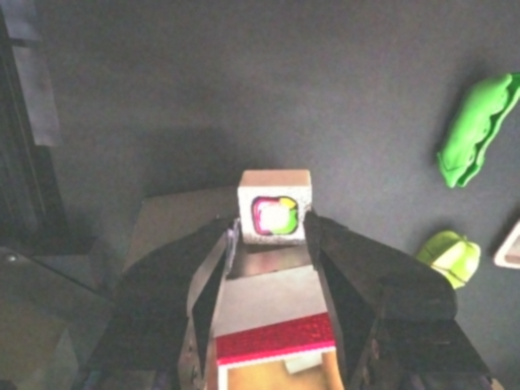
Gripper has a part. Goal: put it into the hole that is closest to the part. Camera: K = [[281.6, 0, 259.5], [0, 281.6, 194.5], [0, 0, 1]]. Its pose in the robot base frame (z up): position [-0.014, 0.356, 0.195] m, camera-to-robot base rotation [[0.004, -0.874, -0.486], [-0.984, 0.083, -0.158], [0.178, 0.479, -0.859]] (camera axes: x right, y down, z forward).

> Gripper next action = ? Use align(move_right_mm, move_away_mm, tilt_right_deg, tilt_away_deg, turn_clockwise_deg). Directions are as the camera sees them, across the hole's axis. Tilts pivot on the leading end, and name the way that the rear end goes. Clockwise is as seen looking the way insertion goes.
align(-0.2, -0.4, -1, -1, -17)
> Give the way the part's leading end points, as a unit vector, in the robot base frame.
[-1.00, -0.05, 0.01]
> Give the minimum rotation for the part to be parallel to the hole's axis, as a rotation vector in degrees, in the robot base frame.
[0, -1, 1]
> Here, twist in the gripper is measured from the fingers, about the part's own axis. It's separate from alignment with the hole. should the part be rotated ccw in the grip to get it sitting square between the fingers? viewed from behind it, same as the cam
yes
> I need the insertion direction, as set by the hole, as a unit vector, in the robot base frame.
[-1.00, -0.06, 0.00]
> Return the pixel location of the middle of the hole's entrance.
(276, 236)
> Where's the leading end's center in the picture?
(276, 233)
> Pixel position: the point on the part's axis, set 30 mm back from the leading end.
(275, 188)
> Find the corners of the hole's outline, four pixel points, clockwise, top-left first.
(241, 230), (301, 219), (315, 242), (247, 255)
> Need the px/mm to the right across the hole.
1.7
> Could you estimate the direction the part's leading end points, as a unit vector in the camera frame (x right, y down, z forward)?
[0.05, 0.87, 0.49]
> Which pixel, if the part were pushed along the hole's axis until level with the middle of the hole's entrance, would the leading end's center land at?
(277, 235)
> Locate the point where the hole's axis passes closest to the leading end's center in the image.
(276, 233)
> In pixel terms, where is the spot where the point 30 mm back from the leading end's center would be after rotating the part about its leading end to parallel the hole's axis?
(275, 188)
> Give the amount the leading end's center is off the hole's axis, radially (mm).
0 mm
